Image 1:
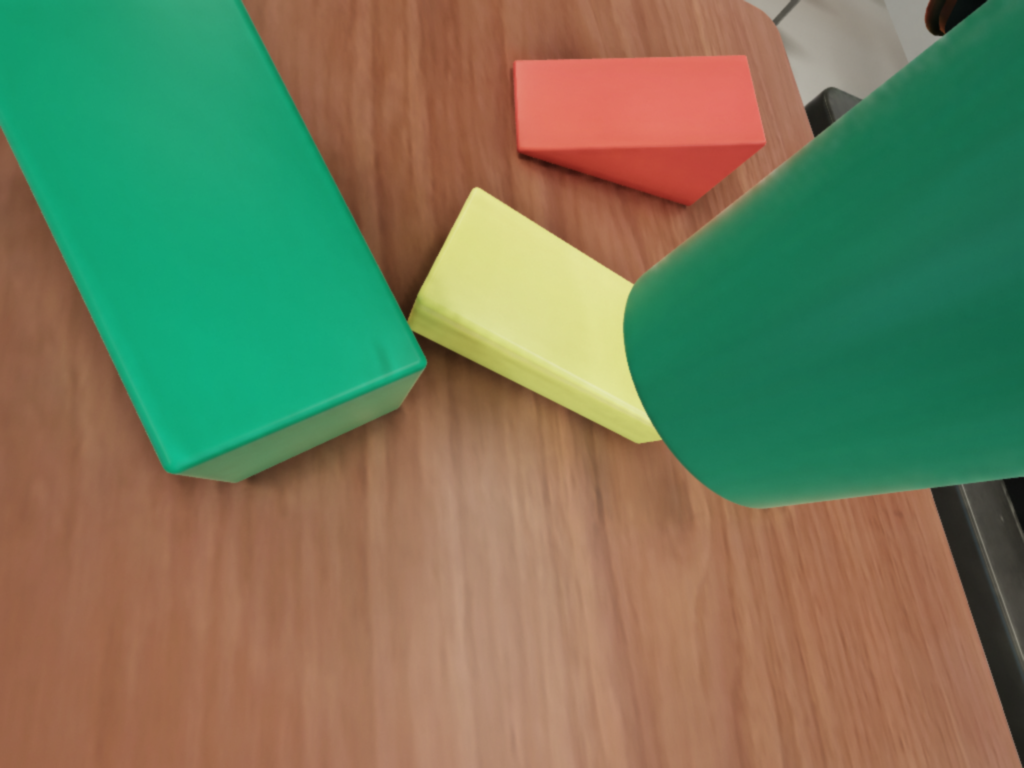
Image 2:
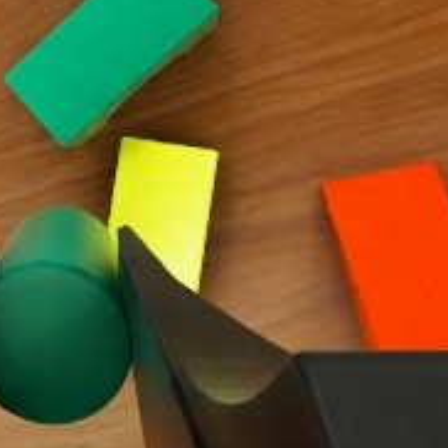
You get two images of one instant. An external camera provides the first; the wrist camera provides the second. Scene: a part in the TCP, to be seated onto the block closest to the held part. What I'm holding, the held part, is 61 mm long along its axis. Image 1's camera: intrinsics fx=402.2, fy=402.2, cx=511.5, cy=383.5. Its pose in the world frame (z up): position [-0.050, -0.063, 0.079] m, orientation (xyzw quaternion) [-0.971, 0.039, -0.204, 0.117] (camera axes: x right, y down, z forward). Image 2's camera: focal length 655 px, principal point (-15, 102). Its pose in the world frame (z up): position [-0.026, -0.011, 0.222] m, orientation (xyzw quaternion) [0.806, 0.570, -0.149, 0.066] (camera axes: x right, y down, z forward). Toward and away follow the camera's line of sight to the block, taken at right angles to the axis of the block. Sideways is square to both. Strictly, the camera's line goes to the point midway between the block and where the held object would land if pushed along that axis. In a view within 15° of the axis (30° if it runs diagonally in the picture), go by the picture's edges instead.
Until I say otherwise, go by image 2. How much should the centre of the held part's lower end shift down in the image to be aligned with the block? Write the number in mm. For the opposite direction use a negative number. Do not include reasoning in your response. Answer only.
-1.8
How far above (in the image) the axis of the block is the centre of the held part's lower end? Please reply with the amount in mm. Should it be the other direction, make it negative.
-1.8
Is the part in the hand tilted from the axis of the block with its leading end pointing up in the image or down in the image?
up
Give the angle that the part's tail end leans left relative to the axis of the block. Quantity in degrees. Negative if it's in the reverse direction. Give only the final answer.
-10
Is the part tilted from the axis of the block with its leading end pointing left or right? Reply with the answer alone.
left
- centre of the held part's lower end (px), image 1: (714, 378)
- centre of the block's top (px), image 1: (583, 313)
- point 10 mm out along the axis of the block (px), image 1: (613, 291)
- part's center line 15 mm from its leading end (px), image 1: (865, 313)
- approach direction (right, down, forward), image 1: [-0.39, 0.24, 0.89]
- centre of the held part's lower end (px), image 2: (61, 260)
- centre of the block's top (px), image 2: (154, 241)
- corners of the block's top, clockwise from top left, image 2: (121, 135), (219, 150), (188, 353), (91, 328)
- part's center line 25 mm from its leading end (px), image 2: (58, 288)
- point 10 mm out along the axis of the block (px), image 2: (151, 246)
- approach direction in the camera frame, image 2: [0.32, 0.06, 0.95]
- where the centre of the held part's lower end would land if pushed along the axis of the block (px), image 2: (81, 244)
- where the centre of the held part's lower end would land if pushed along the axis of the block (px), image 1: (577, 420)
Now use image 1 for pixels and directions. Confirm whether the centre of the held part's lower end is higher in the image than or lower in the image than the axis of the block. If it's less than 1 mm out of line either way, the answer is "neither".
lower
